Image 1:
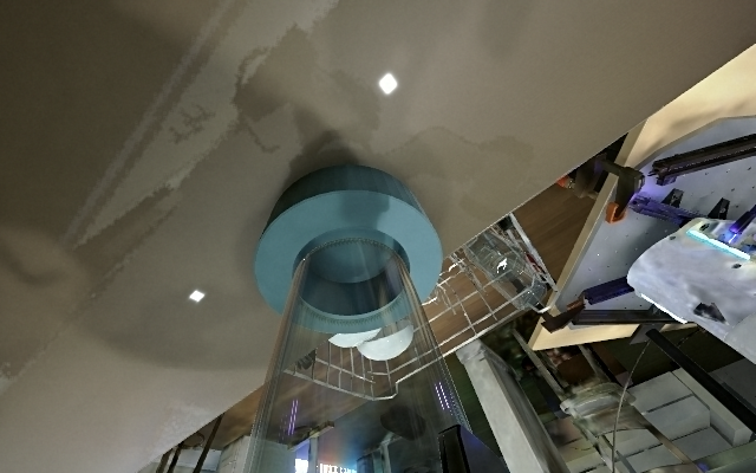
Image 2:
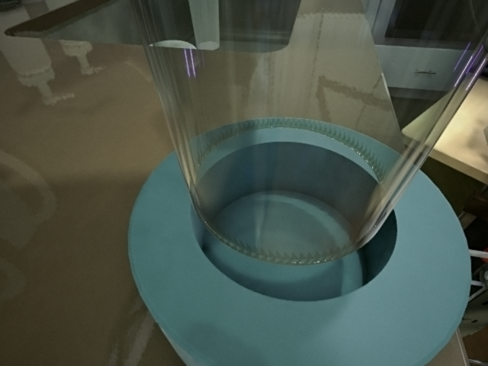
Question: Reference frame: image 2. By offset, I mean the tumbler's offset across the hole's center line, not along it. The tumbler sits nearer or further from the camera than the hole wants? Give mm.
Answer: Further, 1.4 mm.
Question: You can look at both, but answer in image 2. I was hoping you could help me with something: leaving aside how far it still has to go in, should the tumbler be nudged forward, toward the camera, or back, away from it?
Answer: forward
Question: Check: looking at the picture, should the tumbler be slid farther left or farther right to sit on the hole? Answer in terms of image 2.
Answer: Farther right
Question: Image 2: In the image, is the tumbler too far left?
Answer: Yes
